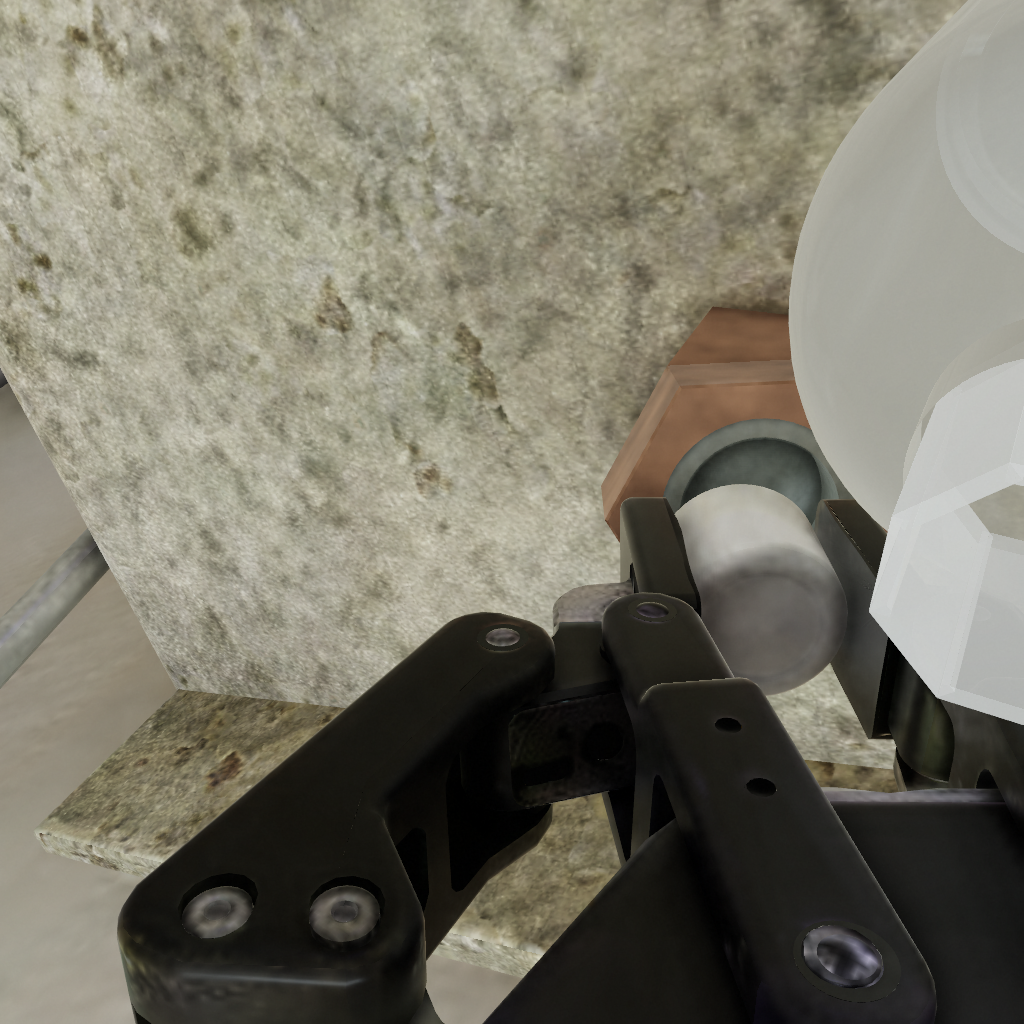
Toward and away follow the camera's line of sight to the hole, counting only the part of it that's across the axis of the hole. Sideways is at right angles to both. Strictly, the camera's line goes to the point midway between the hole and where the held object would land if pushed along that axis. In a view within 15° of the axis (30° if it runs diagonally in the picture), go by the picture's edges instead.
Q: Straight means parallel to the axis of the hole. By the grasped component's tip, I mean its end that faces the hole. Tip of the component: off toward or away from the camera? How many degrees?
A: Toward, 6°

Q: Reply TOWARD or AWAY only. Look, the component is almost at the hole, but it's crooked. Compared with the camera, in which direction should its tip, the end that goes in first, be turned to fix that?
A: AWAY

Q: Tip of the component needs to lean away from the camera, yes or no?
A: Yes

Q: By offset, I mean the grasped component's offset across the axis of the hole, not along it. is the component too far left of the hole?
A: yes

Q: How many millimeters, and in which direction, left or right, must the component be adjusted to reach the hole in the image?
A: 7.1 mm, right

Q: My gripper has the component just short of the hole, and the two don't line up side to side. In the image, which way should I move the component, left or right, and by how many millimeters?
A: Right, 7.1 mm
